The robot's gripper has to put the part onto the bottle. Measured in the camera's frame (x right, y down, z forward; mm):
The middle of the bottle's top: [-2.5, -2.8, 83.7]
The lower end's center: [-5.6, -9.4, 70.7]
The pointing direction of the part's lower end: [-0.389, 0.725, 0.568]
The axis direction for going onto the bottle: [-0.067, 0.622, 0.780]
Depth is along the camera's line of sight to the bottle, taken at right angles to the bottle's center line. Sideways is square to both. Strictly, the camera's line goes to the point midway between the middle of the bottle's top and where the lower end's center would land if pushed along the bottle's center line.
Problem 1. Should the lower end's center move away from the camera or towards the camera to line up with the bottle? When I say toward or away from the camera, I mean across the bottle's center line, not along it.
away
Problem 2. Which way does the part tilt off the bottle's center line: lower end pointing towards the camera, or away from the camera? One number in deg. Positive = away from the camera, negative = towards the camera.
-13
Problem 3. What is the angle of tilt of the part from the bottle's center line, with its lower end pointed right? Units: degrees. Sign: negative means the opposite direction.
-19
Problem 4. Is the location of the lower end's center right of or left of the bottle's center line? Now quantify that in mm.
4.0 mm left
